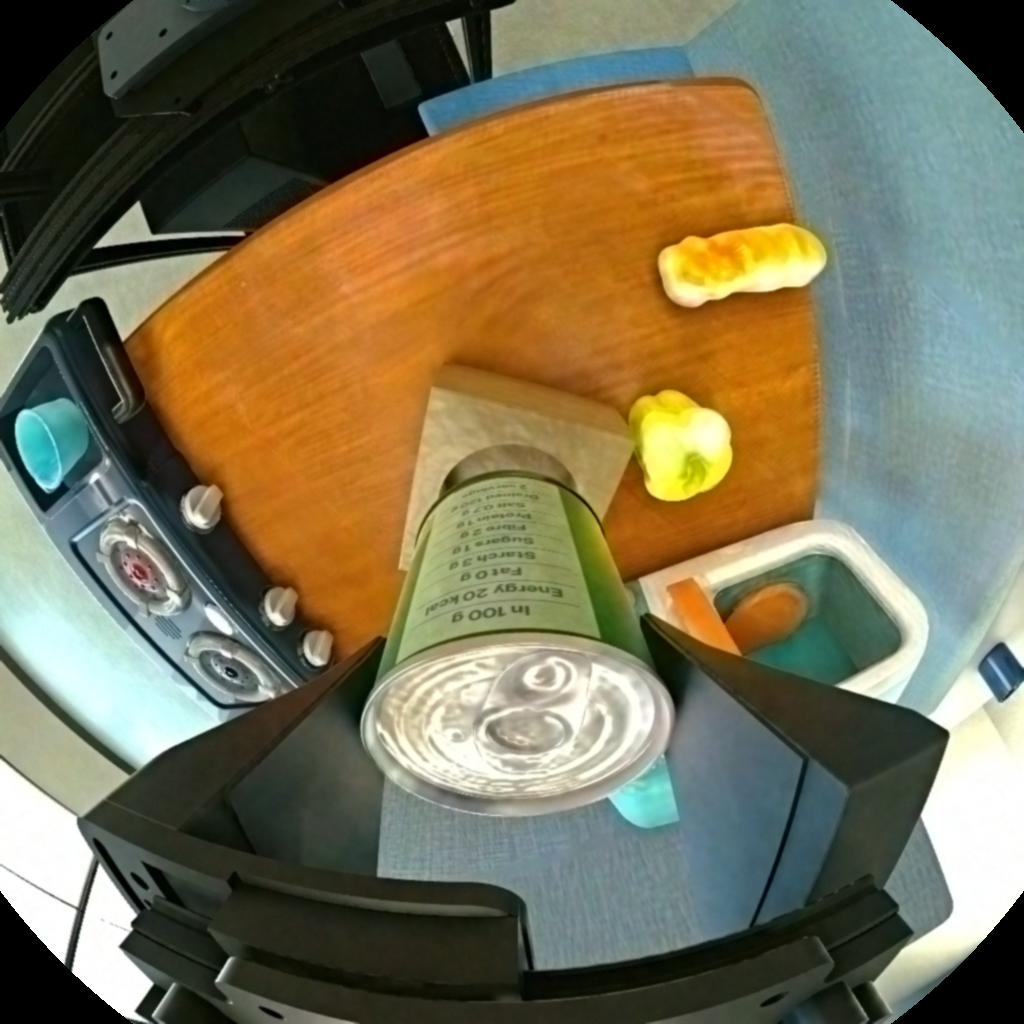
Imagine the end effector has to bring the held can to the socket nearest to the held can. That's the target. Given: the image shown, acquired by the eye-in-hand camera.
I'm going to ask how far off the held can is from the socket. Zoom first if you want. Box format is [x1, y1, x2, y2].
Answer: [170, 280, 770, 880]
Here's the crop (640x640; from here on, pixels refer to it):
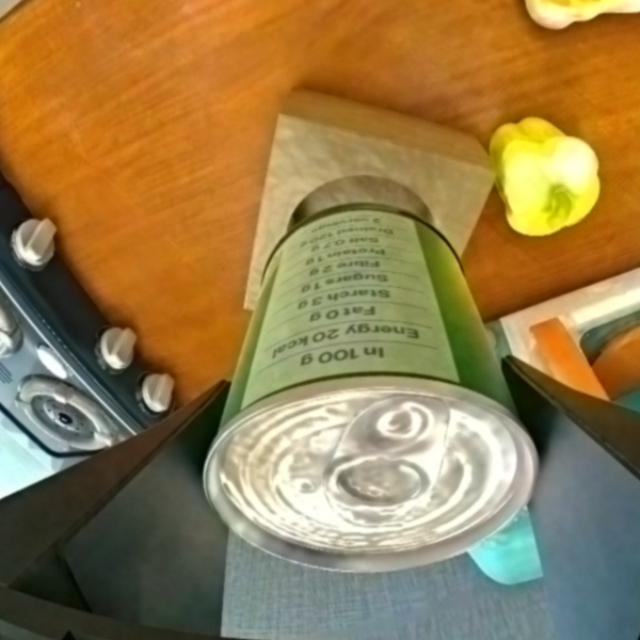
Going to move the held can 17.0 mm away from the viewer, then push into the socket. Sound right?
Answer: Not yet. Swing the held can's back end 7 degrees away from the viewer, pivoting on its leading end. Then make that move, and slide it straight in.
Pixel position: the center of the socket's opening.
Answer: [361, 245]
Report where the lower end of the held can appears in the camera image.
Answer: [363, 298]
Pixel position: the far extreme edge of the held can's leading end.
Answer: [367, 375]
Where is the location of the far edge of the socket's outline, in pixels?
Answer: [364, 303]
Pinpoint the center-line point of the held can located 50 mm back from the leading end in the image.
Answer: [368, 406]
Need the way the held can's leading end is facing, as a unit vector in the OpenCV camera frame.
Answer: [-0.02, -0.44, 0.90]
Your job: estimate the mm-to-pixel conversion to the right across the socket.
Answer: 2.2
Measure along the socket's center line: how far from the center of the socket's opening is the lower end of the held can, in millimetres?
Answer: 59.8 mm
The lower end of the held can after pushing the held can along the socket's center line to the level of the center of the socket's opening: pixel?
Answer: [359, 212]
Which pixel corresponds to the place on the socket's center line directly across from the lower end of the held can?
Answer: [365, 335]
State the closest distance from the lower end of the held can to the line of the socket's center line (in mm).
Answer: 17.0 mm
